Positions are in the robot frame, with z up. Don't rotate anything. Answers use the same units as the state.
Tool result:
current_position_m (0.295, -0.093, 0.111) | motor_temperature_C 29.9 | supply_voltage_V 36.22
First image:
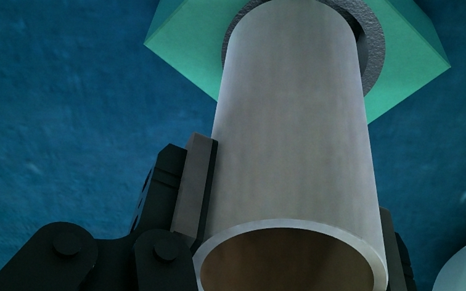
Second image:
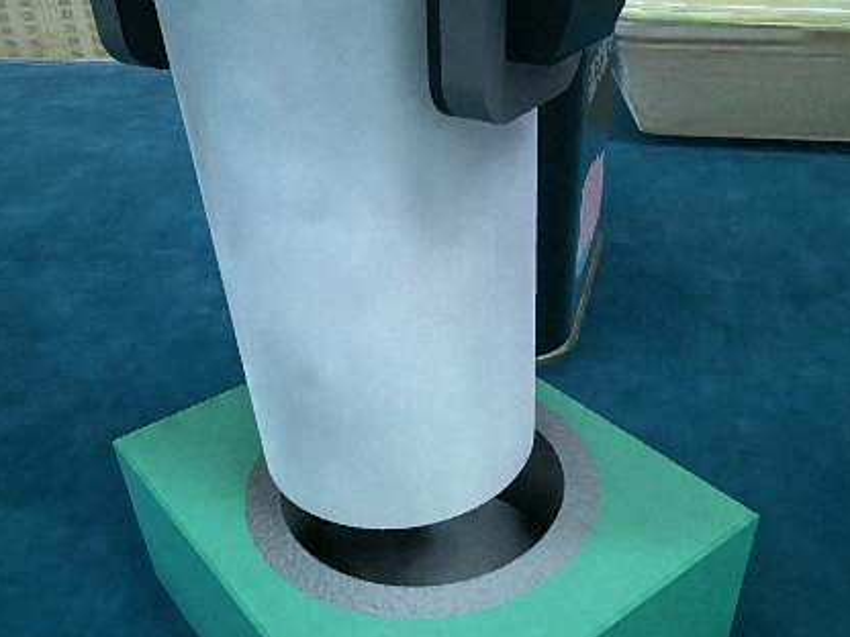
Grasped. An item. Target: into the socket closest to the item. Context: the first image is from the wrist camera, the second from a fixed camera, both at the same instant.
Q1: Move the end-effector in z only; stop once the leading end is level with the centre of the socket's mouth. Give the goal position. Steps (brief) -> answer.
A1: Now at (0.295, -0.093, 0.111)
Move by (0.000, 0.000, -0.006)
x: 0.295 + 0.000 = 0.295
y: -0.093 + 0.000 = -0.093
z: 0.111 - 0.006 = 0.105
So: (0.295, -0.093, 0.105)
